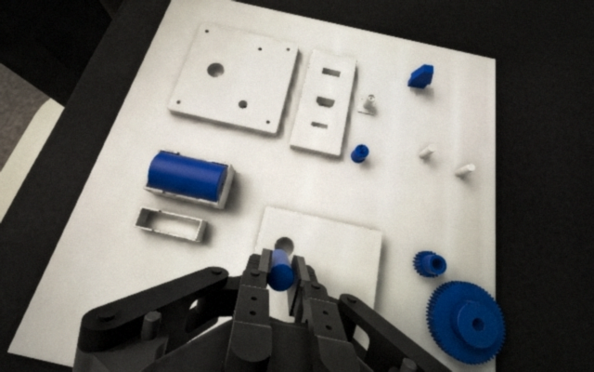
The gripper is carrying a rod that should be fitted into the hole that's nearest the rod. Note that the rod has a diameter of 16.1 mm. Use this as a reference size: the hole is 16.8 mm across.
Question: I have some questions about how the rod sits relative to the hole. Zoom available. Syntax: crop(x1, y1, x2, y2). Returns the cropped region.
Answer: crop(220, 210, 320, 310)
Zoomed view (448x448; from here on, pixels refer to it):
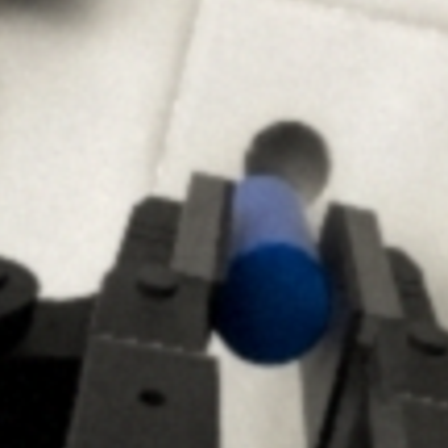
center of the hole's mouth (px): [288, 167]
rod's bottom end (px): [260, 221]
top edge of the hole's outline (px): [289, 121]
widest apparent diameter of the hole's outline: 93 px
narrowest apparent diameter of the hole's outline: 88 px
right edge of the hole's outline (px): [333, 167]
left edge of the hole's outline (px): [243, 167]
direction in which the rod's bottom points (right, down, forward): [-0.10, 0.06, 0.99]
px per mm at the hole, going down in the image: 5.5
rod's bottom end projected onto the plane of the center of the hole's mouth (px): [261, 221]
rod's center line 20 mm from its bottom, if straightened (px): [258, 222]
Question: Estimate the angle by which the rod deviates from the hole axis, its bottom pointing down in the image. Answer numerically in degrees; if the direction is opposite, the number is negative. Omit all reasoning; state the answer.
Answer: -12
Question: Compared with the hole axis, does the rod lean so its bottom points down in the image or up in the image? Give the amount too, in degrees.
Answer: 12° up
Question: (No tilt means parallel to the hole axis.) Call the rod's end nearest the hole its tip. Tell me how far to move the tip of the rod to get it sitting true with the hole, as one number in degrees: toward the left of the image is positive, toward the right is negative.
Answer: -3°
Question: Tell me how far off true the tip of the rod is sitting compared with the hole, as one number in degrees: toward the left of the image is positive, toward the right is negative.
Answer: 3°
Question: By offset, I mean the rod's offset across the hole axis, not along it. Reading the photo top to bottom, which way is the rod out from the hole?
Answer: Toward the bottom
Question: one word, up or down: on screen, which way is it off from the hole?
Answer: down
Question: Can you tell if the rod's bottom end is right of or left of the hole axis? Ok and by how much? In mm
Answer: 5.0 mm left
